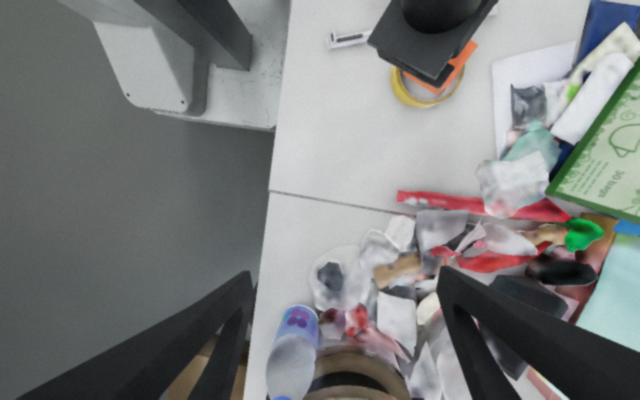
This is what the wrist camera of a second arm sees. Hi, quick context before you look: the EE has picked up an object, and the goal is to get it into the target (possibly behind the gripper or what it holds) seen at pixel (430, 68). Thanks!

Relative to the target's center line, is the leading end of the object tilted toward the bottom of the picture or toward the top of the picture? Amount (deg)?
Up, 1°
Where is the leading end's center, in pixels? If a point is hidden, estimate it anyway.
(431, 67)
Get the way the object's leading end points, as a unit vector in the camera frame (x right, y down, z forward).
[0.18, -0.18, 0.97]
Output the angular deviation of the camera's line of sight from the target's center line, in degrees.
25°
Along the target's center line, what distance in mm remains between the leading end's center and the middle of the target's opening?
6.4 mm
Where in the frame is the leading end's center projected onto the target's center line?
(432, 66)
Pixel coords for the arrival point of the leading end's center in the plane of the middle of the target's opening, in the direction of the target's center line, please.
(429, 69)
